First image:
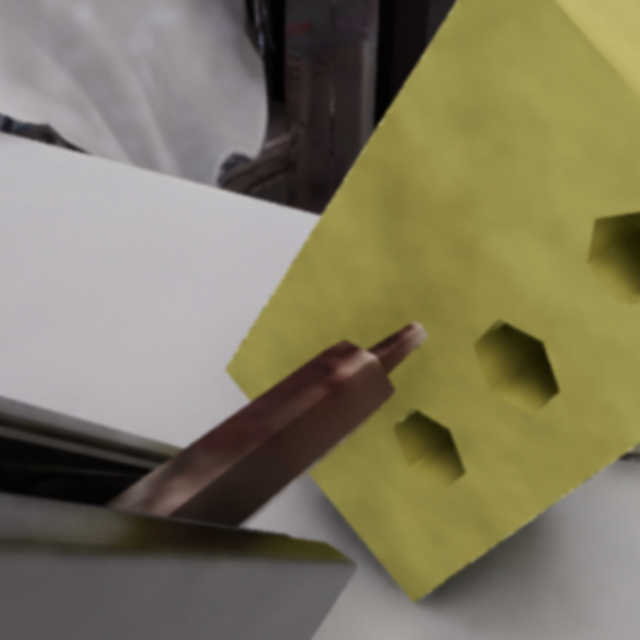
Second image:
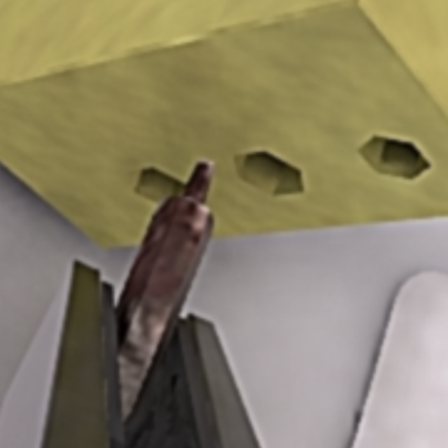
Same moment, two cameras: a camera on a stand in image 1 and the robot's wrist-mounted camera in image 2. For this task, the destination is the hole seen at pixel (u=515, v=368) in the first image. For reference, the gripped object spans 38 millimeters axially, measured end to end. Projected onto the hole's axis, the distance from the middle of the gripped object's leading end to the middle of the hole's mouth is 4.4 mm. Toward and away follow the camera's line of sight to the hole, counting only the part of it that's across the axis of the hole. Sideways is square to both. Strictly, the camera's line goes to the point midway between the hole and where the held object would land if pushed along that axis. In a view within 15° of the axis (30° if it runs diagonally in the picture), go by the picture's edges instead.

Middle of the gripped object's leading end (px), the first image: x=418, y=331
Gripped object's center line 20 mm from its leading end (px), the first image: x=235, y=472
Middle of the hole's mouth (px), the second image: x=268, y=174
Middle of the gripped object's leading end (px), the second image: x=207, y=163
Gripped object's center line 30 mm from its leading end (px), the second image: x=125, y=365
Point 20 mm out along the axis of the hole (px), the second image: x=225, y=296
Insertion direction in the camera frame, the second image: [0.33, -0.85, 0.42]
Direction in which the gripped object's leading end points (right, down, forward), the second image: [0.36, -0.89, 0.28]
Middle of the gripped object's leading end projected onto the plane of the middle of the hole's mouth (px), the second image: x=216, y=137
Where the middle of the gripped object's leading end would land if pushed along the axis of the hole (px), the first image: x=449, y=313
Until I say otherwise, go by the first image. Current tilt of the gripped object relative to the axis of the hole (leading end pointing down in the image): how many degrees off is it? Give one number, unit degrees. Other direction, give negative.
-6
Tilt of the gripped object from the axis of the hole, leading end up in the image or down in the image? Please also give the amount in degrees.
Up, 6 degrees
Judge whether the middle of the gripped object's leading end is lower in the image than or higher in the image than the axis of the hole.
Higher
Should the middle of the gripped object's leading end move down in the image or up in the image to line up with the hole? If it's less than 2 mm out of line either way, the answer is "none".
Down
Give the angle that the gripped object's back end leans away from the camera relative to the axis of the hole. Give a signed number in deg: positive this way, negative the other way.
7
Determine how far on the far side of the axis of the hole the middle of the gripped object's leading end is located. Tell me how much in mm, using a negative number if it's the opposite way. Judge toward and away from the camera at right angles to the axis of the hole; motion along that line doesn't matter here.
4
